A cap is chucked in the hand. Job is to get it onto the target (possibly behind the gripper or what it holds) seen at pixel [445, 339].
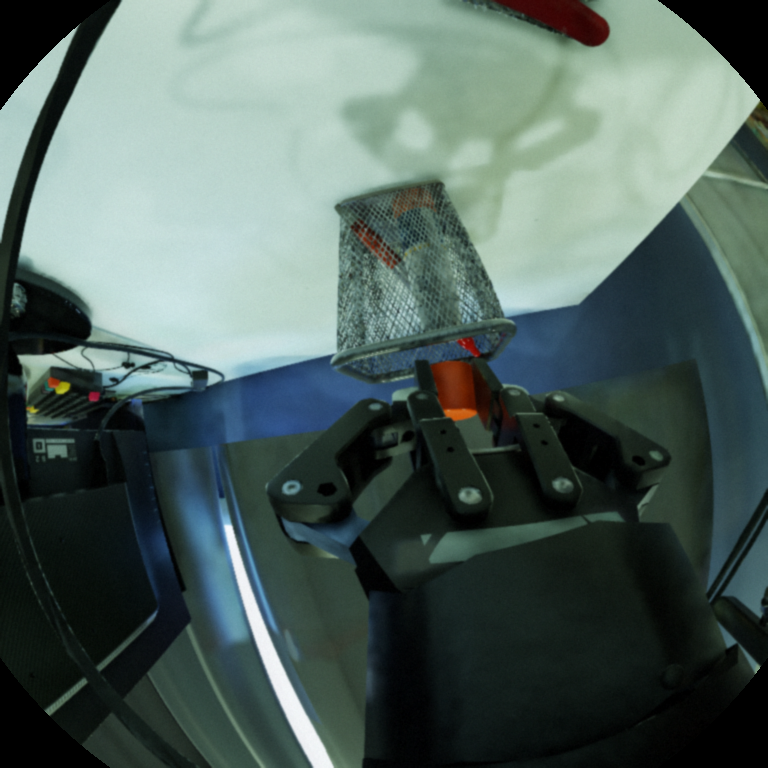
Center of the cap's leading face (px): (447, 370)
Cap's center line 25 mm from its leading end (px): (452, 415)
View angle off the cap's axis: 70 degrees
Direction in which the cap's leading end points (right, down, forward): [-0.03, -0.95, 0.32]
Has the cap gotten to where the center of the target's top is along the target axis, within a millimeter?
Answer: No
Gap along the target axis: 18 mm
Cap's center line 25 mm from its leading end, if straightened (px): (456, 416)
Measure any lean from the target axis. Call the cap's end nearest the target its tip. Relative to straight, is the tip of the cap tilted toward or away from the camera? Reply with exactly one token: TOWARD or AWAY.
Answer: AWAY
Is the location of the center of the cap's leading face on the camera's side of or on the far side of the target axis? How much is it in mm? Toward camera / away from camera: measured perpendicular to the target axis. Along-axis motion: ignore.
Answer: Can't tell exactly from this view: somewhere between 11 mm to the camera's side and 0 mm. I'd look again from closer, or from another side.
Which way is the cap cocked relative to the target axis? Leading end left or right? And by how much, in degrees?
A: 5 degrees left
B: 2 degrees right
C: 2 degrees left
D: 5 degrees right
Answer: D
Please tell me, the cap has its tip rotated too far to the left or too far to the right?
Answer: Too far to the right.
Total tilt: 14 degrees
